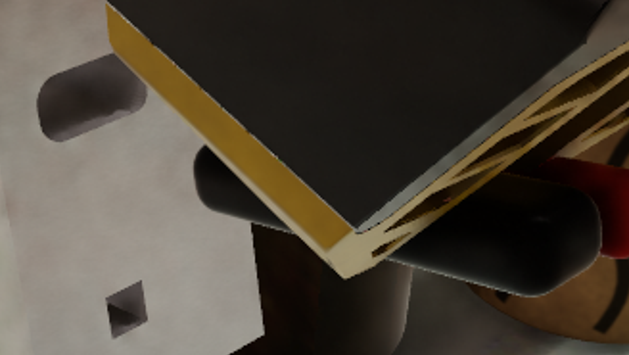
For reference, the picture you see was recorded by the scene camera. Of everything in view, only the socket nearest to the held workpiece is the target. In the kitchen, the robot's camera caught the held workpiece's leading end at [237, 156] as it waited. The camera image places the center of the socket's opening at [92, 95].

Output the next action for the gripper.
Tilt the held workpiece's back end 3° down in the image, pivoting on its leading end. Turn it 2° counterclockwise, as seen from its back end. Shift the held workpiece 2.9 mm up in the image and 1.3 mm toward the camera. Then slide it straight in.

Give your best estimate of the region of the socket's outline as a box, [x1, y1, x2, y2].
[37, 46, 146, 141]

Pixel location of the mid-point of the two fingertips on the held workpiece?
[358, 219]

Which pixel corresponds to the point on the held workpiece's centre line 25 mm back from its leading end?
[381, 188]

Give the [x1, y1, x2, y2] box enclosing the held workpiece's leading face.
[185, 107, 287, 200]

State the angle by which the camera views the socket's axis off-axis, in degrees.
39°

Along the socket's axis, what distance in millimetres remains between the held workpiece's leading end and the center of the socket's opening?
31.7 mm

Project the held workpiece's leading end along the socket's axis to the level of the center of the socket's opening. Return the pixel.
[94, 115]
